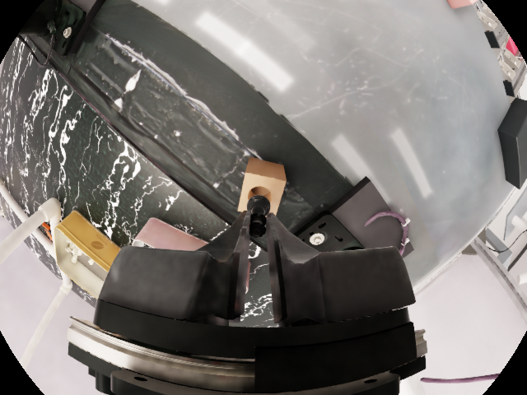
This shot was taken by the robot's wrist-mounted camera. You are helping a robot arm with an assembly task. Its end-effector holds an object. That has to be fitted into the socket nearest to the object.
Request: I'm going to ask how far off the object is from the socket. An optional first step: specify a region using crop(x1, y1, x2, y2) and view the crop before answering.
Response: crop(180, 160, 310, 290)
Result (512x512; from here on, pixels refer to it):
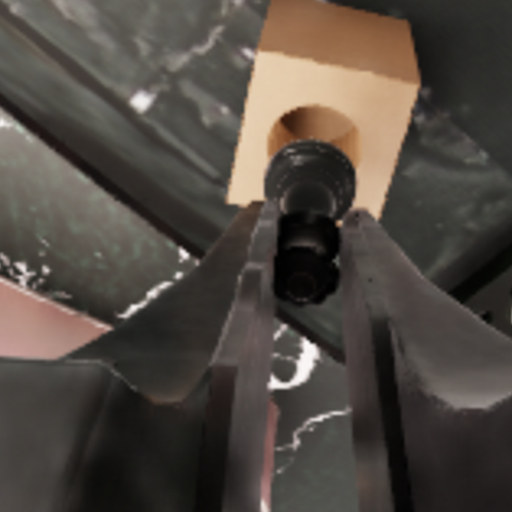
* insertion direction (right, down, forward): [0.02, -0.48, 0.88]
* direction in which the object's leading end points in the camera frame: [0.02, -0.41, 0.91]
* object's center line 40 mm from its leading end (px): [301, 288]
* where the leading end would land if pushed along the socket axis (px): [315, 119]
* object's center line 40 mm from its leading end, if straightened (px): [300, 302]
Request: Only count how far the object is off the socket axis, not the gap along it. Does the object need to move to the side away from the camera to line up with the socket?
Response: Yes
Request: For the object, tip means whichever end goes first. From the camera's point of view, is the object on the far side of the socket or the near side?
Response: The near side
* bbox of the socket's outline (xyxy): [266, 104, 362, 189]
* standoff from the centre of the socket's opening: 28.5 mm
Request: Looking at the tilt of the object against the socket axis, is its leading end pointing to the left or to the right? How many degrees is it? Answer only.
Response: 0°
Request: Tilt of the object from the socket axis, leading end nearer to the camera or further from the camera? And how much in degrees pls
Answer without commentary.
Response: further, 4°
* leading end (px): [310, 180]
